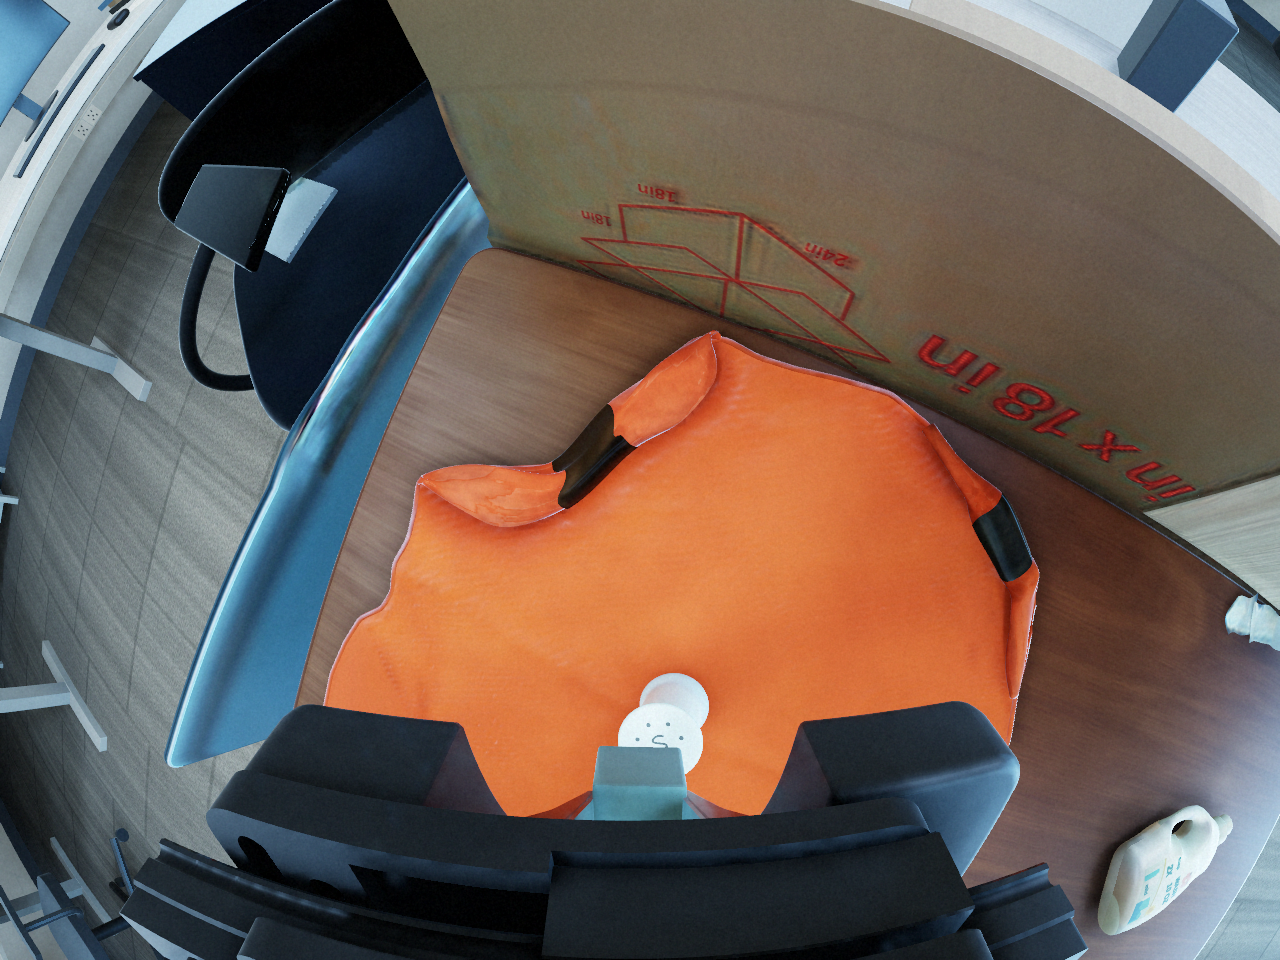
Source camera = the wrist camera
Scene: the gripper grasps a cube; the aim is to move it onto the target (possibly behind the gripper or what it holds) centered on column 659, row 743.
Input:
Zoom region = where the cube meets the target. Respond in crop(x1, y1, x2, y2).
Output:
crop(540, 660, 750, 870)
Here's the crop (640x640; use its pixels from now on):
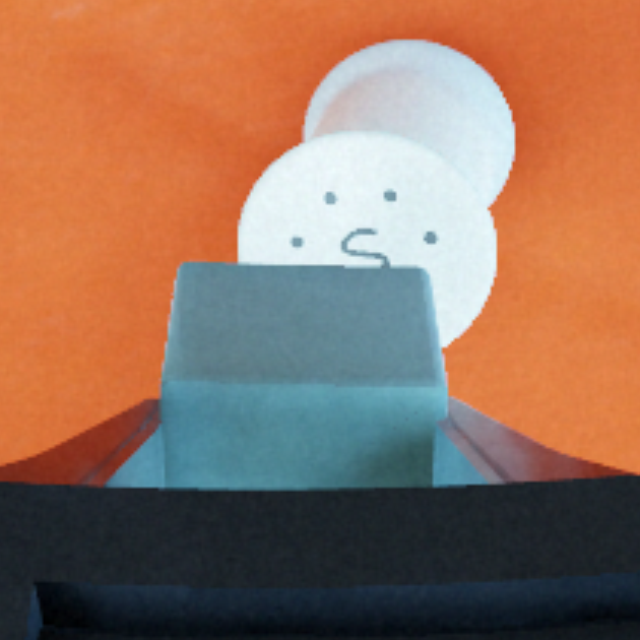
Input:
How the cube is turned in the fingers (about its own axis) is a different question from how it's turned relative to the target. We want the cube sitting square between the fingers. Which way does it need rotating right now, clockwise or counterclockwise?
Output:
It needs rotating counterclockwise, by 2°.
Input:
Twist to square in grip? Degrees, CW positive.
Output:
-2°
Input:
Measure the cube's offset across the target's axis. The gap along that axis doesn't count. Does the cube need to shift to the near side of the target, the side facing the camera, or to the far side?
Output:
near
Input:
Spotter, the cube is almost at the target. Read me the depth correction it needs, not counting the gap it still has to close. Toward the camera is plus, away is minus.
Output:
+2.6 mm
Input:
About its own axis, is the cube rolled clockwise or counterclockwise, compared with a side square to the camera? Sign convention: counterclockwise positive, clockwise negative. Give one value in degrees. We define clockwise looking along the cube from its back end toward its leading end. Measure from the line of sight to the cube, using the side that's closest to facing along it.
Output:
-1
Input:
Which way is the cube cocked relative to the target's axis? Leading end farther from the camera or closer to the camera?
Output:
Closer
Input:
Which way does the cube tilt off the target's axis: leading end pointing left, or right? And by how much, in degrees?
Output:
11° left
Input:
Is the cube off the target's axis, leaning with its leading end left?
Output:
Yes
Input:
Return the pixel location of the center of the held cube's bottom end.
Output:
x=300, y=360
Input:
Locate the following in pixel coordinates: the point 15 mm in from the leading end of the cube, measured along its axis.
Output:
x=300, y=444
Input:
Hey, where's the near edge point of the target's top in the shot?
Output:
x=409, y=140
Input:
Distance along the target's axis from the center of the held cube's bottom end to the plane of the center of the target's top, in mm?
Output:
27.5 mm
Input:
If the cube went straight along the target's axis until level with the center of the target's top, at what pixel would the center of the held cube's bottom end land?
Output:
x=340, y=267
